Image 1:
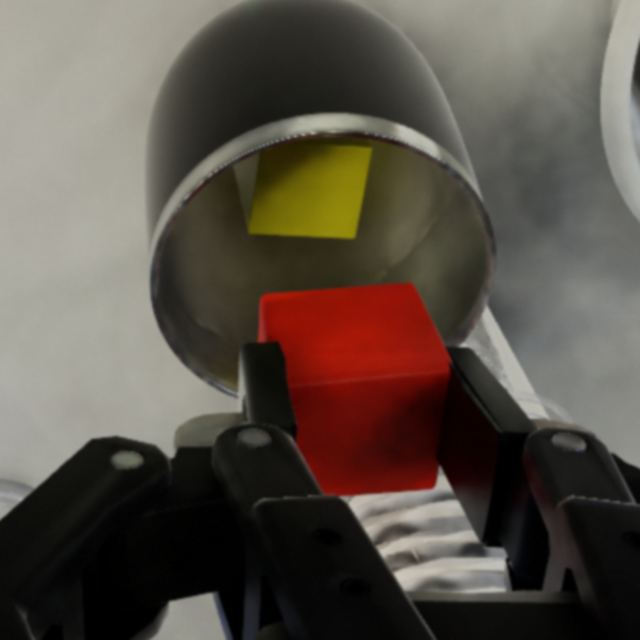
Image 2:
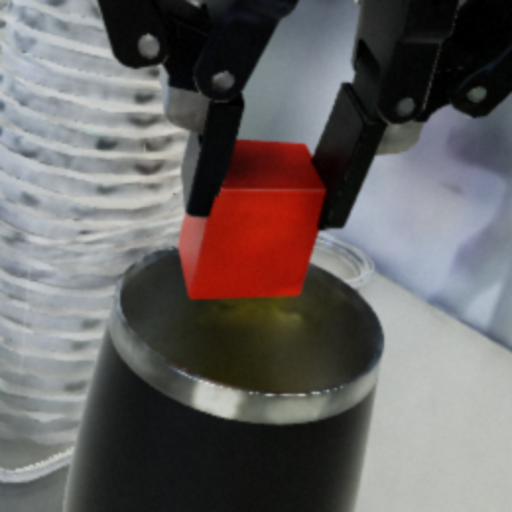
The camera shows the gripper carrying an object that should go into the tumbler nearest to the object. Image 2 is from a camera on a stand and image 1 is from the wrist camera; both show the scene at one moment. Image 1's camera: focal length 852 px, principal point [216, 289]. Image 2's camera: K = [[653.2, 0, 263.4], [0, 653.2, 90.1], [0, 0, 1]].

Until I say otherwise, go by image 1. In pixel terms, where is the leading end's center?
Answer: [331, 338]

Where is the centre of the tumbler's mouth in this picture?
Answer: [322, 286]

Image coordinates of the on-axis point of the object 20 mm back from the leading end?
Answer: [343, 393]

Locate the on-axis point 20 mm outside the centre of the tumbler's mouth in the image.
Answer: [333, 341]

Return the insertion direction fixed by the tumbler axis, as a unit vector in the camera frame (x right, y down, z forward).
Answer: [-0.02, -0.58, 0.82]

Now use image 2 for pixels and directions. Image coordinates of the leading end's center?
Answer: [236, 270]

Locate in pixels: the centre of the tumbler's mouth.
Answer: [250, 305]

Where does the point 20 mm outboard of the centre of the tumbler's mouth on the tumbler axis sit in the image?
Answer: [264, 243]

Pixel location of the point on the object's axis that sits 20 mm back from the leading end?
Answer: [250, 212]

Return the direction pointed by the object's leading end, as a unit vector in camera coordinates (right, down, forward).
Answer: [-0.21, 0.94, 0.26]

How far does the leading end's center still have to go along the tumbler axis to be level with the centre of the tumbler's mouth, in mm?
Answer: 4.7 mm

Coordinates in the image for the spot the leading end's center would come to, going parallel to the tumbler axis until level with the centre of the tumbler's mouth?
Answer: [233, 284]

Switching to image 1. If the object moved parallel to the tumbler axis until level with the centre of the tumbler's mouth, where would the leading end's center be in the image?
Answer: [329, 326]

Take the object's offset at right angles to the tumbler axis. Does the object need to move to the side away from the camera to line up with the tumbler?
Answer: No

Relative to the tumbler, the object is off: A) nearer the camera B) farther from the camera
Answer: B

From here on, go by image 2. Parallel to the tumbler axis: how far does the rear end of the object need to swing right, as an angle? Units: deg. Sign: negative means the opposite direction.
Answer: -1

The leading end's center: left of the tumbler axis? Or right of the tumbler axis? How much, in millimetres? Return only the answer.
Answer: 6.3 mm left

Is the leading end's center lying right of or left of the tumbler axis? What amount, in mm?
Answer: 6.3 mm left
